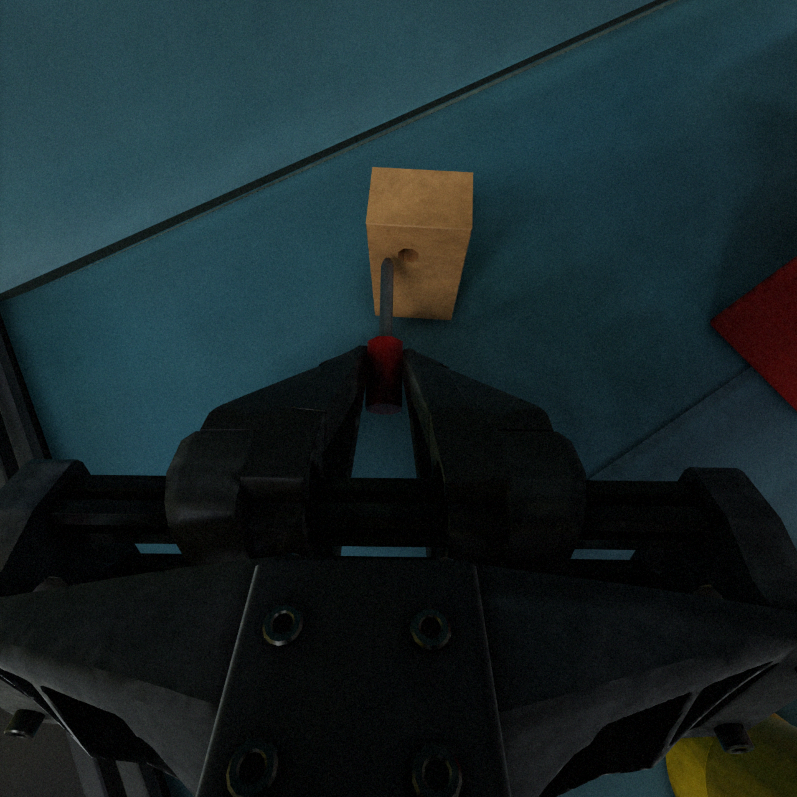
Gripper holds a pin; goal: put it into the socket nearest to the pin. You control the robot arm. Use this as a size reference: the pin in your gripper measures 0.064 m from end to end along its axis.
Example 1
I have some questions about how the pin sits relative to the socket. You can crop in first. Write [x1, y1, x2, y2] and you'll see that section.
[310, 210, 440, 340]
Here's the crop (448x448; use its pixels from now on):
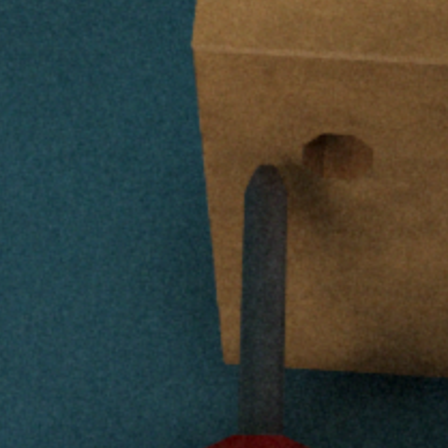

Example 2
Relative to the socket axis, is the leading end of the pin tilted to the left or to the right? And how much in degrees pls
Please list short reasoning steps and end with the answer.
Leading end at [266, 169]
30 mm back along its center line: [261, 395]
If it were straight, that would be at [245, 395]
The difference has a component of 15.7 px to the right
At about 9.0 px/mm, that's 15.7 / 9.0 = 1.7 mm
Its back end leans asin(1.7 / 30) = 3° that way, so its leading end points to the left
=> 3° left

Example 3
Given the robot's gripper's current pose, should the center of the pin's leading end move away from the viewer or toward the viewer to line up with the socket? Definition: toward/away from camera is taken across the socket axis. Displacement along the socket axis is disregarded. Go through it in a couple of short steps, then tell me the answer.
Leading end at [266, 169], socket at [337, 156]
Gap along the axis ≈ 4.1 mm
Pushed straight in, it lands at [269, 139]
Its miss has a component of 10.6 px toward the viewer
Scale that way ≈ 5.37 px/mm
Offset = 10.6 / 5.37 = 2.0 mm
=> away

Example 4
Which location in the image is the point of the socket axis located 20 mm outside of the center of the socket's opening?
[326, 301]

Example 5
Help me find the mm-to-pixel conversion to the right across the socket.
8.3

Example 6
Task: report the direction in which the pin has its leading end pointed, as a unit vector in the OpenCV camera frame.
[0.01, -0.94, 0.33]

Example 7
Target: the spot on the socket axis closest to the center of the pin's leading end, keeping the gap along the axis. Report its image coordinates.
[335, 185]
